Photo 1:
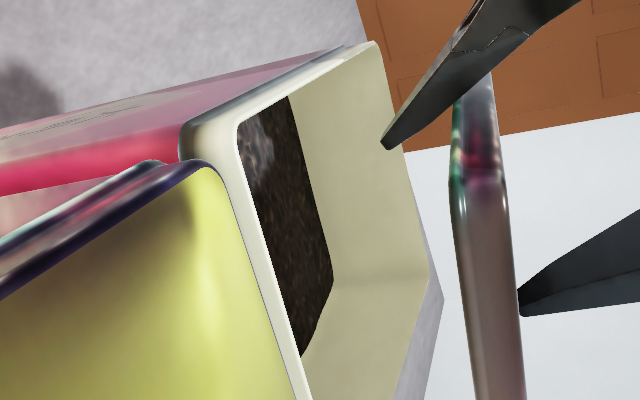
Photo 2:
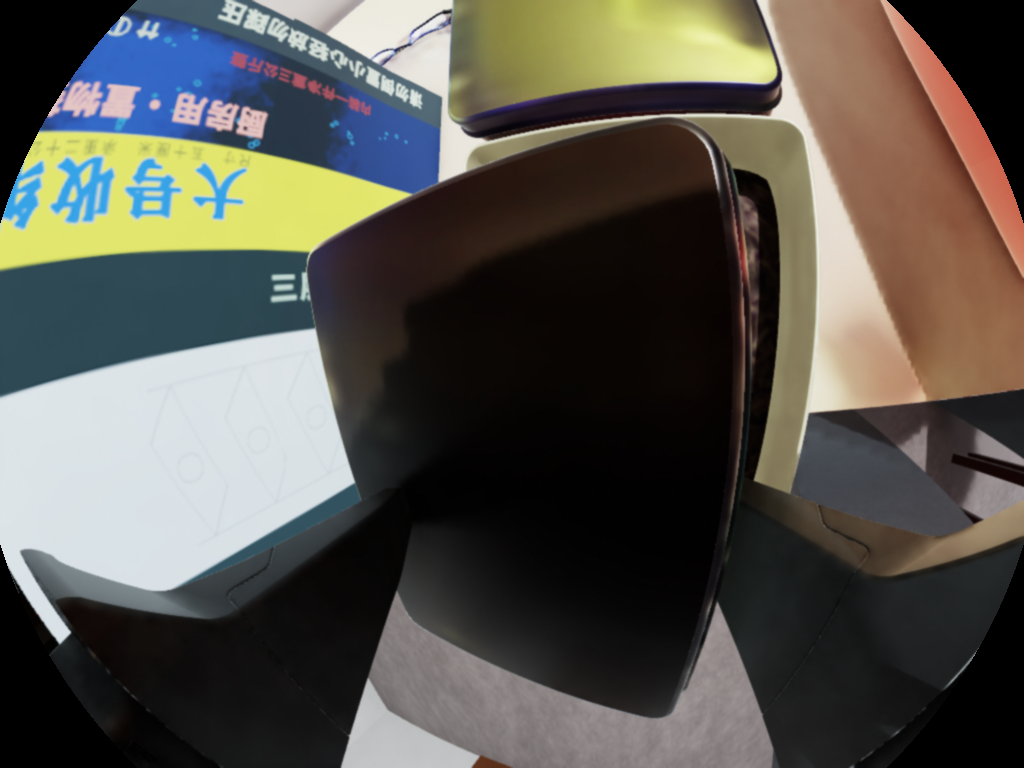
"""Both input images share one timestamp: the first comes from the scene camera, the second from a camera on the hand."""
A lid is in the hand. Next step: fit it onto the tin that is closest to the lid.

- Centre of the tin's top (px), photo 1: (366, 227)
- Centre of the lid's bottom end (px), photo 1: (471, 247)
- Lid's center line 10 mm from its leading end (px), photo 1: (505, 244)
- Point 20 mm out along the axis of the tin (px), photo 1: (439, 218)
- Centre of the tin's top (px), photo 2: (627, 367)
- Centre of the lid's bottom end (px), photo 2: (507, 491)
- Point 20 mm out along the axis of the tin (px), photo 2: (607, 385)
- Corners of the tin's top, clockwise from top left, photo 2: (461, 146), (805, 118), (753, 596), (476, 536)
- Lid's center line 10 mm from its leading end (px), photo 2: (480, 515)
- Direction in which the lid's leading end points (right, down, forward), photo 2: [0.53, -0.28, 0.80]
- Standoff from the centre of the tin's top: 22.6 mm
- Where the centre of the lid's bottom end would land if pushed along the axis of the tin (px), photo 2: (547, 453)
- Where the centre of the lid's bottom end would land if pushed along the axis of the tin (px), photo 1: (399, 255)
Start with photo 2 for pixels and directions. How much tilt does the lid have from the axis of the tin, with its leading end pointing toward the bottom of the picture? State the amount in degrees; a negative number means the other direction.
-4.6
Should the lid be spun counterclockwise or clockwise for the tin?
Clockwise
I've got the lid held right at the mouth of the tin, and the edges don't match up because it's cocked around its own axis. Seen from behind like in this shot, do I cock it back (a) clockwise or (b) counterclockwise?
a
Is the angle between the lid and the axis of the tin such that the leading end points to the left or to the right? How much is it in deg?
Right, 4.2 degrees
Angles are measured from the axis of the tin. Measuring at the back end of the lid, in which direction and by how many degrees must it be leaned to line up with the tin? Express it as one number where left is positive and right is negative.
-4.2°
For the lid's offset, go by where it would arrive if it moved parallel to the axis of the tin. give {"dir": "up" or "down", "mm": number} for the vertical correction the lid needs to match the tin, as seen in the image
{"dir": "up", "mm": 25.5}
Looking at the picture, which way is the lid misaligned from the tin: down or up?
Down
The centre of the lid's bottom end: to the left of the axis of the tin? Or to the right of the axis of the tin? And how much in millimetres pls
Left, 19.4 mm
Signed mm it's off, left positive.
19.4 mm
